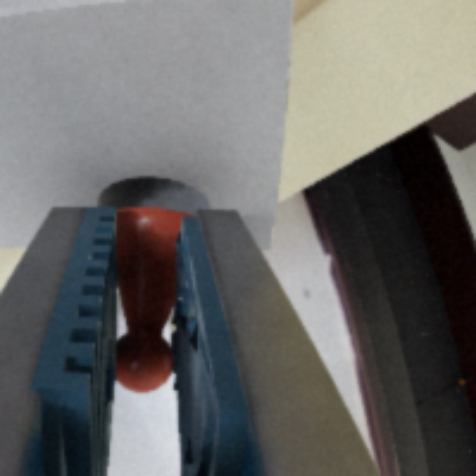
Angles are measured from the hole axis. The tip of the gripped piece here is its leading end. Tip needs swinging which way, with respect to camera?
Away from the camera.
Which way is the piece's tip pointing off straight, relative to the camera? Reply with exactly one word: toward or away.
toward
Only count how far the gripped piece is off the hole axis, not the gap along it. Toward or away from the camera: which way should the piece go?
Away from the camera
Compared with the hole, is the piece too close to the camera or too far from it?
Too close
